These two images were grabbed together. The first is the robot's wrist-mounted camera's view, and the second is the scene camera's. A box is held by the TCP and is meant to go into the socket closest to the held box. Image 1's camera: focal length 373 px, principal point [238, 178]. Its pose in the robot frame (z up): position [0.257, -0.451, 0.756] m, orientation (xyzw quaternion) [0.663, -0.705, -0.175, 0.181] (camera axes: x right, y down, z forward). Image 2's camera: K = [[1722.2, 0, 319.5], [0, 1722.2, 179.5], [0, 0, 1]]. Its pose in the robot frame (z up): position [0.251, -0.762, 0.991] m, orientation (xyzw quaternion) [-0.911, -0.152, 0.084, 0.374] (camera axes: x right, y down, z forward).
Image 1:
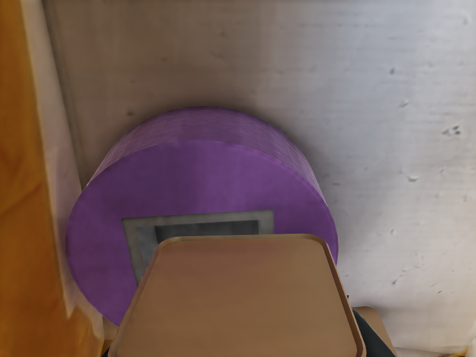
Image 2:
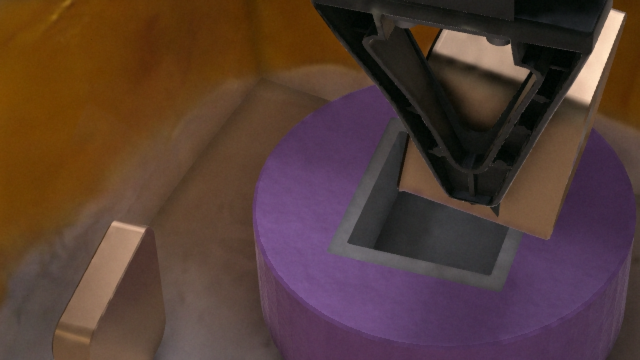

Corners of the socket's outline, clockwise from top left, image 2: [399, 130], [535, 160], [490, 277], [346, 243]
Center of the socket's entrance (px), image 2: [442, 200]
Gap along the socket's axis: 34 mm
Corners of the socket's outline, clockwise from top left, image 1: [135, 226], [261, 219], [264, 298], [153, 304]
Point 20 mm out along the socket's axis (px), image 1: [200, 303]
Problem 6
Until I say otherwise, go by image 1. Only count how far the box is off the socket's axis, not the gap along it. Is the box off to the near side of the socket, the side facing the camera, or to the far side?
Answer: near
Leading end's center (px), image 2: [494, 167]
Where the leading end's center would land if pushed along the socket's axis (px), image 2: [490, 254]
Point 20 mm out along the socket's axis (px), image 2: [443, 149]
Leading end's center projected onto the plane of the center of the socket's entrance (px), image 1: [240, 225]
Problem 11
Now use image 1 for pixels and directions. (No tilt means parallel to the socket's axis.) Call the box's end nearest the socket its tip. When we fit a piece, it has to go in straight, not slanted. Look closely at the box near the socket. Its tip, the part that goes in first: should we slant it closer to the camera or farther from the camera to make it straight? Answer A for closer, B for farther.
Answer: A
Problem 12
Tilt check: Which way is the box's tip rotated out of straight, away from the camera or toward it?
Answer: The tip is rotated 8° away from the camera.
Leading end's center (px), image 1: [243, 292]
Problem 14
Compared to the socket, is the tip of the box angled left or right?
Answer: Right.
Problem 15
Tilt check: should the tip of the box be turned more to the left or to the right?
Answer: left
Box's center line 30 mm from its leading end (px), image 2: [516, 81]
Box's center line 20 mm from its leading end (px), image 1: [242, 344]
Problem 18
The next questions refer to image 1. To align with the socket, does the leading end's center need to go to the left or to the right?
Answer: Left
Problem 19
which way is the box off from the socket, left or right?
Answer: right
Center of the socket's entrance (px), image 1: [203, 264]
